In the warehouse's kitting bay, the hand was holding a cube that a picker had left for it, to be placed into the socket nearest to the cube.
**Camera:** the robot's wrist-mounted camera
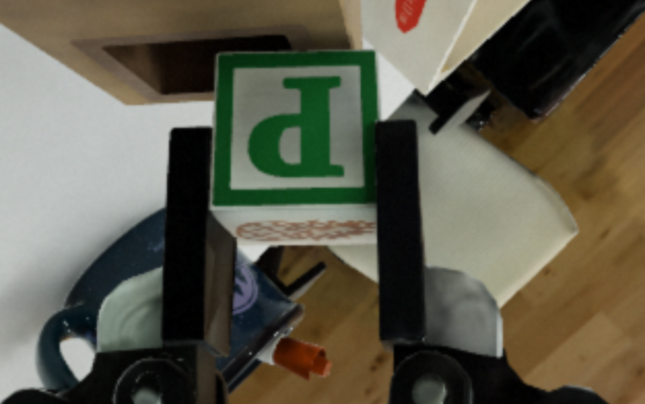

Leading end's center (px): (300, 82)
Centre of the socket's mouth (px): (215, 68)
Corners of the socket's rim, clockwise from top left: (99, 46), (285, 33), (310, 85), (160, 95)
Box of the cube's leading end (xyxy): [214, 46, 378, 112]
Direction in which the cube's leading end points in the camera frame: [-0.01, -0.93, 0.37]
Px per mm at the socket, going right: 5.1
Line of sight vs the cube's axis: 65.4 degrees
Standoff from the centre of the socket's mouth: 3 mm
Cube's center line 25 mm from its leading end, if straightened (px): (303, 209)
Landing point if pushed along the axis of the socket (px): (300, 69)
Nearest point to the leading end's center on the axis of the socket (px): (215, 81)
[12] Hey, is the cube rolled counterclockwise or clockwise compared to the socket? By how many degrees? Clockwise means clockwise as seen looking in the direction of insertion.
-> Clockwise, 5.6 degrees
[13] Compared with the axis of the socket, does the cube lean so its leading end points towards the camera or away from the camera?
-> Away
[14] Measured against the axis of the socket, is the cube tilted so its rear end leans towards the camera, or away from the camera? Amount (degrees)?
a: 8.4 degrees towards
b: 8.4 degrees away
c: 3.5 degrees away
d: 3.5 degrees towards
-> a
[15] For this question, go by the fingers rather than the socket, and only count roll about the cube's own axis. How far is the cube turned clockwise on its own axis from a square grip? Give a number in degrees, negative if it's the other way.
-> 5.7
